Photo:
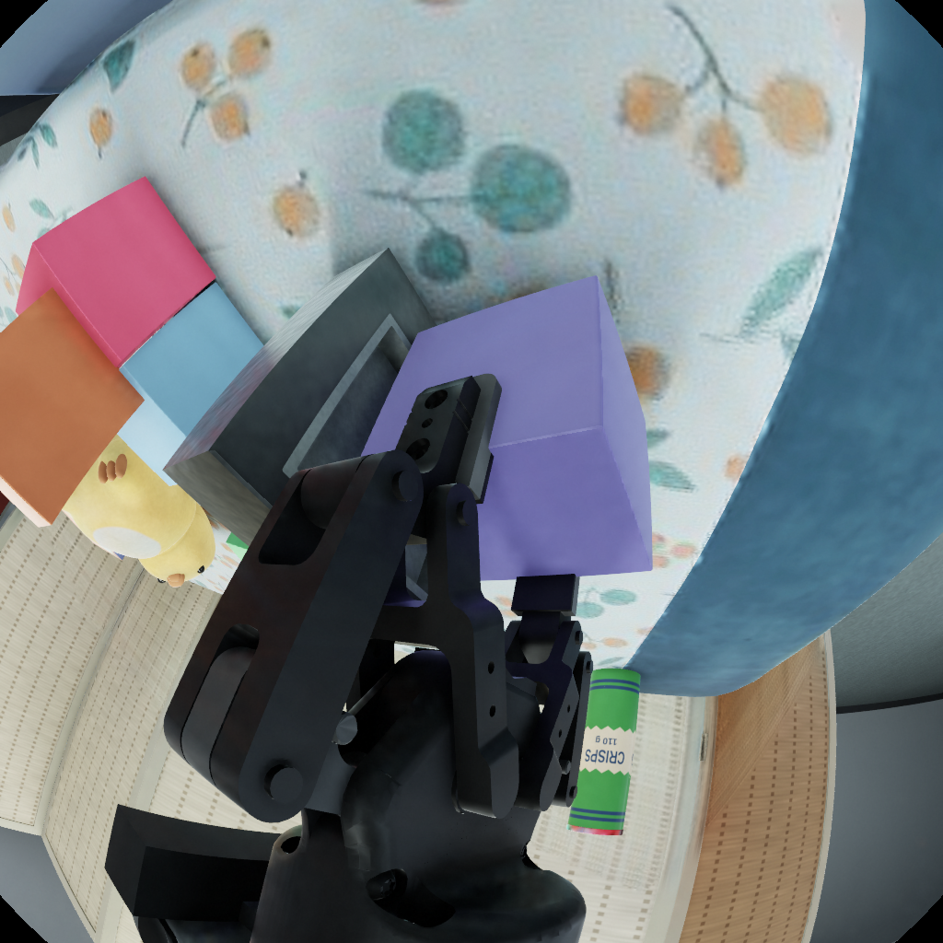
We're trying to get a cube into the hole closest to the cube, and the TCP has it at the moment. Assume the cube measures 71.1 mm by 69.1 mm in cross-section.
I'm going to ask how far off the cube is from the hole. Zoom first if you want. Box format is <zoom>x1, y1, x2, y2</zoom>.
<zoom>250, 170, 760, 680</zoom>
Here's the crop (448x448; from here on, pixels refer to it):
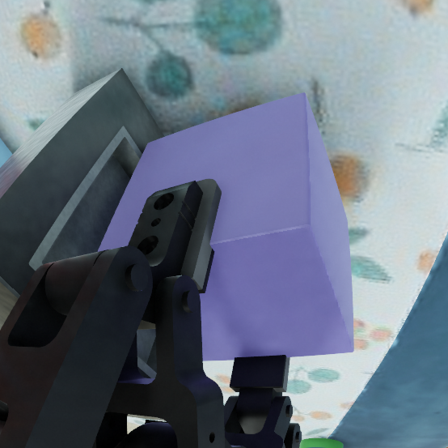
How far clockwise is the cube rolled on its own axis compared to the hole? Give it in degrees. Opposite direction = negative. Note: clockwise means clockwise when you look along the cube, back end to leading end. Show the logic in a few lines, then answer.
Across its leading end, its midline runs from (148, 322) to (185, 198)
Matched to the hole, that would run from (145, 319) to (188, 201)
So it's rolled about 4° anticlockwise
=> -4
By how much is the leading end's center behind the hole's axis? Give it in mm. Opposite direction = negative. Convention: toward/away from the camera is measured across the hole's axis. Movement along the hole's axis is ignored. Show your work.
Leading end at (169, 253), hole at (141, 256)
Gap along the axis ≈ 2.2 mm
Pushed straight in, it lands at (165, 253)
Its miss has a component of 23.4 px away from the viewer
Scale that way ≈ 1.38 px/mm
Offset = 23.4 / 1.38 = 17.0 mm
=> 17.0
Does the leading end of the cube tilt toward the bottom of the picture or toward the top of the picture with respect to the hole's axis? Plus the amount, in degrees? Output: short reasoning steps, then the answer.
Leading end at (169, 253)
50 mm back along its center line: (280, 232)
If it were straight, that would be at (280, 233)
The difference has a component of 1.5 px toward the top of the picture
At about 2.68 px/mm, that's 1.5 / 2.68 = 0.6 mm
Its back end leans asin(0.6 / 50) = 1° that way, so its leading end points toward the bottom of the picture
=> down, 1°
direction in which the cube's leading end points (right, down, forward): [-0.86, 0.14, 0.48]
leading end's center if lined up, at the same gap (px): (146, 255)
